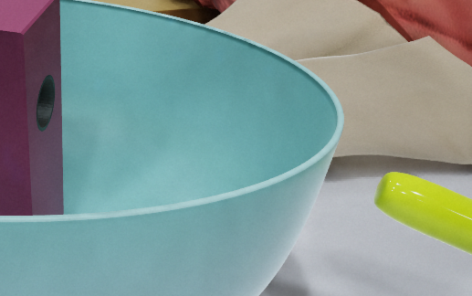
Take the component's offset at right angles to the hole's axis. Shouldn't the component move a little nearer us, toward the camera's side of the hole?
No
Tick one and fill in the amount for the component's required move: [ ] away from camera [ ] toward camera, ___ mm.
Away from camera, 5.4 mm
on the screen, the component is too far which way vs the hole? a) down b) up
a
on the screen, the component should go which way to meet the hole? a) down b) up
b
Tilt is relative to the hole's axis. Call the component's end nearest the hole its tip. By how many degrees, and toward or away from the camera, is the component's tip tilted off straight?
2.7 degrees, toward the camera.
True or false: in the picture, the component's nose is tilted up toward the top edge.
True
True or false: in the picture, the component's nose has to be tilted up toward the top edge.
False
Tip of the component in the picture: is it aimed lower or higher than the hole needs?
higher
